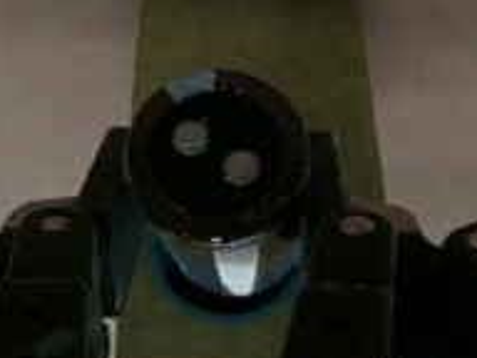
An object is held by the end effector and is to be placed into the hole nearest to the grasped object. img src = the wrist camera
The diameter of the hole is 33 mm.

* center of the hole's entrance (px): (227, 248)
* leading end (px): (235, 232)
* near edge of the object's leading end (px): (242, 296)
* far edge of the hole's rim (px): (221, 186)
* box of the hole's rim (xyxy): [156, 186, 299, 315]
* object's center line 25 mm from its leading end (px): (228, 206)
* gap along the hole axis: 0.0031 m
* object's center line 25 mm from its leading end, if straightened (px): (231, 185)
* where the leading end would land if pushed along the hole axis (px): (236, 237)
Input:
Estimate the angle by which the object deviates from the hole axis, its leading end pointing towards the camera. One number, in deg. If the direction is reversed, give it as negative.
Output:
-10
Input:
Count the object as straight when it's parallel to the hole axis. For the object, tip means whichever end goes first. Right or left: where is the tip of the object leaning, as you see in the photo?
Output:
right
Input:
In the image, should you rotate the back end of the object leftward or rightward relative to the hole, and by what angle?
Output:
Rightward, 2°
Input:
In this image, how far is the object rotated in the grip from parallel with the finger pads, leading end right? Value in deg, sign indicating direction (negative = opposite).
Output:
0
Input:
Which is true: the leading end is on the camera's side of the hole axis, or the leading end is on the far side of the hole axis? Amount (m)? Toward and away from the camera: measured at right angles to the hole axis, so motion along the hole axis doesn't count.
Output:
0.0026 m to the far side
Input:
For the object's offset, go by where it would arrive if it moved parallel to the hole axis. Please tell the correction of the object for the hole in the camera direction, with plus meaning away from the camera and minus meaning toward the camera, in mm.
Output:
-2.6 mm
